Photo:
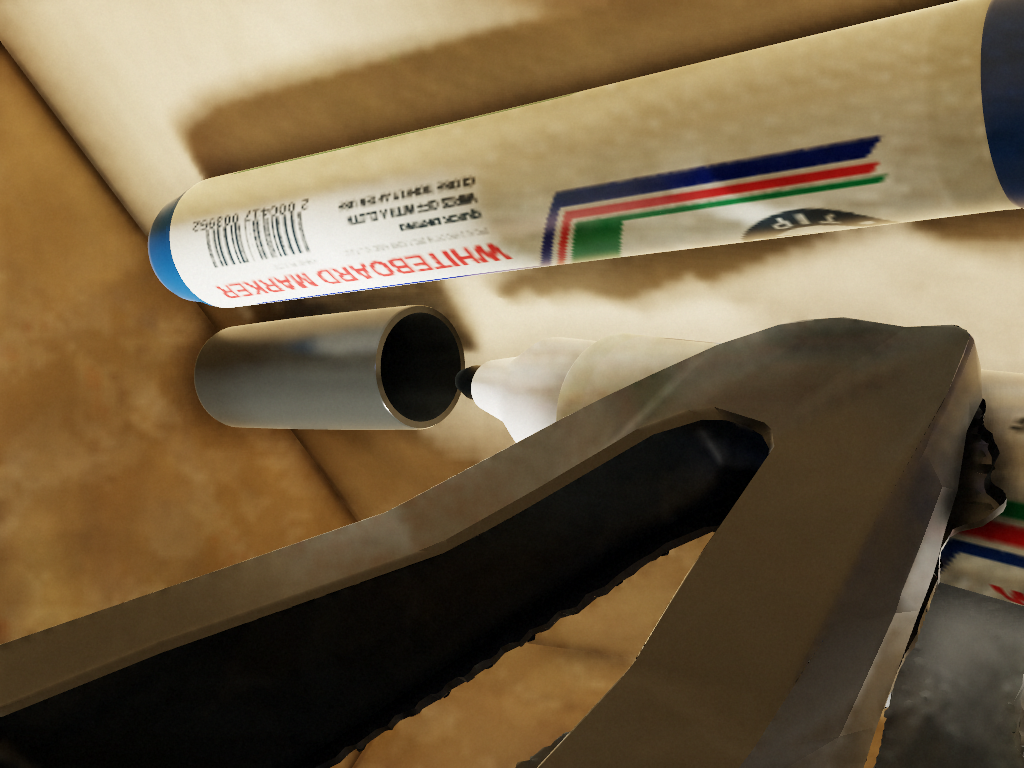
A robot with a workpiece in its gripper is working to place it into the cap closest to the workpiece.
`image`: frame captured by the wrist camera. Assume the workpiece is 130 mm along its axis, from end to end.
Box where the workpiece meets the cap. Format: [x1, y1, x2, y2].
[280, 230, 670, 620]
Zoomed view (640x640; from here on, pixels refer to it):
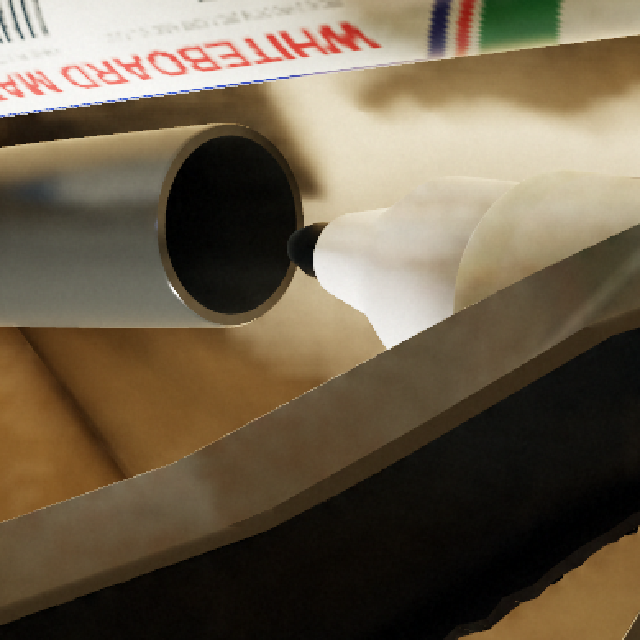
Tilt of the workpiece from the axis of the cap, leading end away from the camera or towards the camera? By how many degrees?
13 deg away
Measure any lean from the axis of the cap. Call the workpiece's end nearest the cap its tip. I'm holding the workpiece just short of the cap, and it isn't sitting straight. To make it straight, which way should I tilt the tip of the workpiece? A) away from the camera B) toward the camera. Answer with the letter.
B
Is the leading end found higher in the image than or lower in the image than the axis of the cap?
lower
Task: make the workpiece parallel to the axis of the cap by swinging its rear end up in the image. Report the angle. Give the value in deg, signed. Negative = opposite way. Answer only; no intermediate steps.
7
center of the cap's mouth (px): (232, 223)
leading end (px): (297, 245)
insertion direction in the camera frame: [-0.75, 0.03, 0.66]
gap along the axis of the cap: 6.6 mm
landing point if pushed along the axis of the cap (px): (233, 248)
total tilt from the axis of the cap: 15 deg
